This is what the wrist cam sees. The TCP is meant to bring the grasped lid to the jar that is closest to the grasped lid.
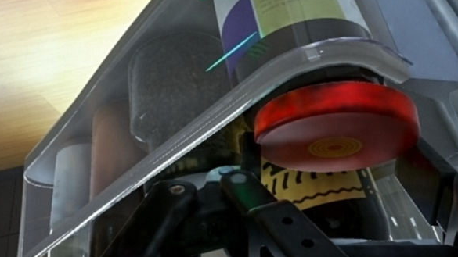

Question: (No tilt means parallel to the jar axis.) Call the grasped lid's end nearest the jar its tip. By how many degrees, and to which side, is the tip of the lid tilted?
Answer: 12° to the right
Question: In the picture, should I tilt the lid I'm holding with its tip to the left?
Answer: Yes
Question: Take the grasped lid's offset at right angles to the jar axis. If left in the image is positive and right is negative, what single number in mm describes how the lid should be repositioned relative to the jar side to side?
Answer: +4.8 mm
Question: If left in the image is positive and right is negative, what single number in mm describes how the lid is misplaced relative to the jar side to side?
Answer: -4.8 mm
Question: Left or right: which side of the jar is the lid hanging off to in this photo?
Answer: right
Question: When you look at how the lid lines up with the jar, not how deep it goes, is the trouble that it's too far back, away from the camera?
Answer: No
